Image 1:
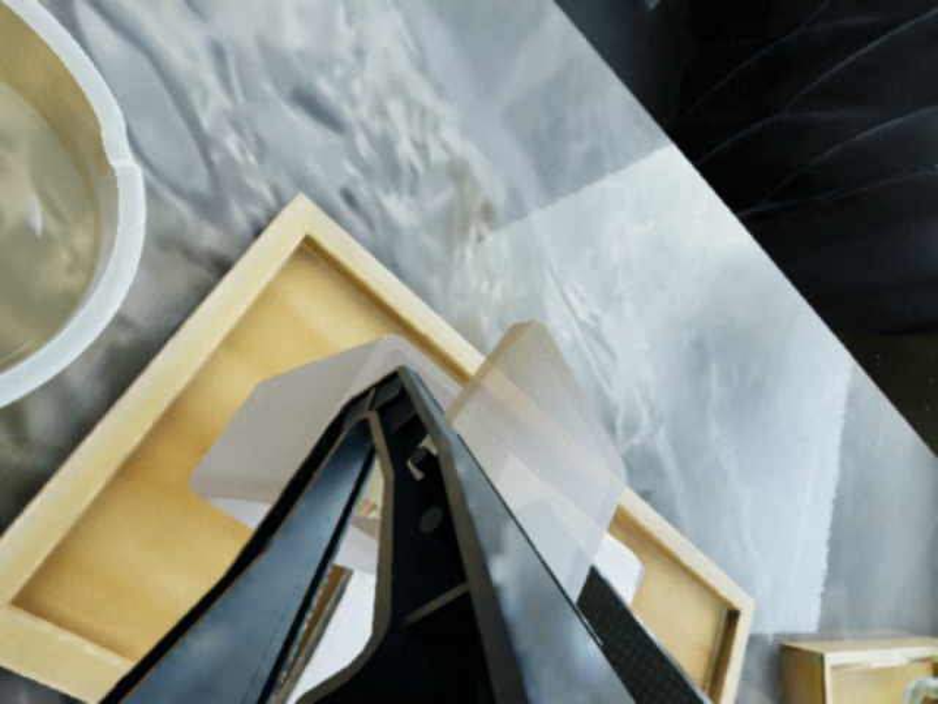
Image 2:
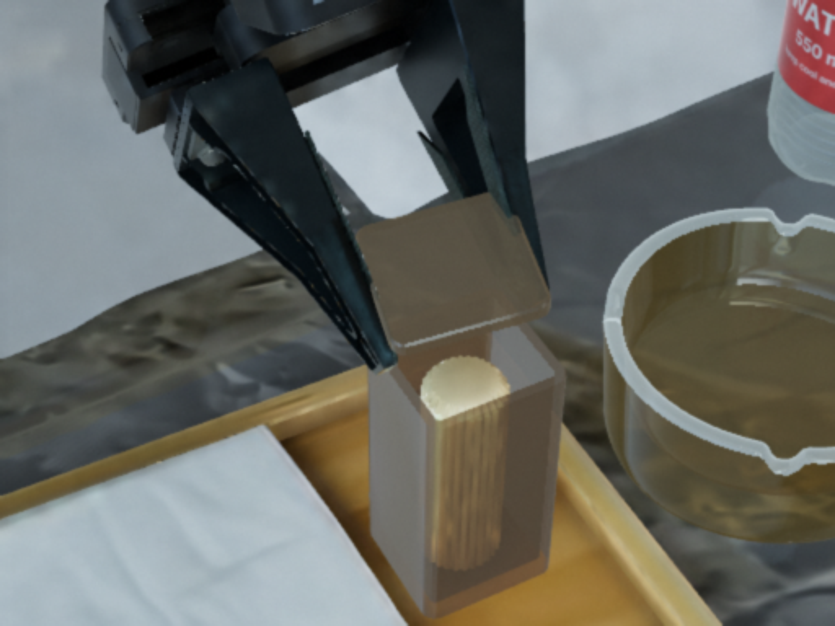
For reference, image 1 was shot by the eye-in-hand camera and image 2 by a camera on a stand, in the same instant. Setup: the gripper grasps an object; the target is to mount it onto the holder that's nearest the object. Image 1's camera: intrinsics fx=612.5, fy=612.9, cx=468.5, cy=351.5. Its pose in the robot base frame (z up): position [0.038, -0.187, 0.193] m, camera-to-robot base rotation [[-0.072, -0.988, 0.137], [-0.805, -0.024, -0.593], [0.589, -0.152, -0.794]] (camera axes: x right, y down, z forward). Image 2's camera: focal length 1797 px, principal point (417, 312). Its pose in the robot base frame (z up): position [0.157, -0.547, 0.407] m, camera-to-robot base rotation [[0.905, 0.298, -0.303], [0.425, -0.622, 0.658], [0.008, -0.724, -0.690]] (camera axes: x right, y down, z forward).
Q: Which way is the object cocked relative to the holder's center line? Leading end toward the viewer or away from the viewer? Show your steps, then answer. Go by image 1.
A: If it were straight, the object would be seen about 41° from end-on
It's seen about 52° from end-on
Its tail end leans 52 - 41 = 11° away from the viewer, so its leading end points toward the viewer
Answer: toward

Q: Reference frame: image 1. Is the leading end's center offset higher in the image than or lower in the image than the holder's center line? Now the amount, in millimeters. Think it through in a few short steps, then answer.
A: Leading end at (526, 477), holder at (415, 462)
Gap along the axis ≈ 28.9 mm
Pushed straight on, it lands at (430, 475)
Its miss has a component of 13.6 px toward the bottom of the picture
Scale that way ≈ 5.11 px/mm
Offset = 13.6 / 5.11 = 2.7 mm
Answer: lower, 2.7 mm

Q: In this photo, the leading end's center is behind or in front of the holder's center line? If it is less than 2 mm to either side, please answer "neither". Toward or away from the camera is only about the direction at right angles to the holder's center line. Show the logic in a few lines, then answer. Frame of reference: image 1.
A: Image 1: leading end at (526, 477), holder at (415, 462)
Image 2: leading end at (451, 275), holder at (465, 355)
Let g be the gap along the axis, d the offset away from image 1's camera, and s the offset downward in image 1
s ≈ 2.7 mm
In image 1 it looks 18.0 mm out along the axis: 0.52 g + 0.86 d - 0.02 s = 18.0
In image 2 it looks 19.1 mm out along the axis: 0.71 g - 0.63 d + 0.33 s = 19.1
Solving: g = 28.8 mm, d = 3.6 mm
Answer: behind

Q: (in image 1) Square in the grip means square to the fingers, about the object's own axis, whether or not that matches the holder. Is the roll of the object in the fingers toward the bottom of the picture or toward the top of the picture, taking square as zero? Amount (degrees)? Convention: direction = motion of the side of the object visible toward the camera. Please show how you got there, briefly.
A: Across its leading end, its midline runs from (469, 577) to (570, 398)
Square in the fingers, that would run from (484, 592) to (560, 383)
So it's rolled about 12° toward the top of the picture
Answer: up, 12°

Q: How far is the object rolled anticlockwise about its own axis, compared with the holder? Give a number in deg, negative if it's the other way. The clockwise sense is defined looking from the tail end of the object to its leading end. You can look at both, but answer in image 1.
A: -12

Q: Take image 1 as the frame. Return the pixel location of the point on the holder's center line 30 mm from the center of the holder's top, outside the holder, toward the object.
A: (513, 460)

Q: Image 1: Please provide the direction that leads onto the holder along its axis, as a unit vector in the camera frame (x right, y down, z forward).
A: [-0.59, 0.15, 0.79]

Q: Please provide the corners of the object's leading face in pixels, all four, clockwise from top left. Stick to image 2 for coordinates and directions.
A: (352, 237), (506, 196), (556, 314), (393, 359)

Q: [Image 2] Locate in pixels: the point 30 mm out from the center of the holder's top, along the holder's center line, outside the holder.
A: (468, 267)

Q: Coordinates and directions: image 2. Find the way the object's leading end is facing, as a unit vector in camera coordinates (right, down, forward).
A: [0.08, 0.60, 0.79]

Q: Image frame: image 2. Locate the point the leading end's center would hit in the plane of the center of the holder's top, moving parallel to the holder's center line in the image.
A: (449, 360)
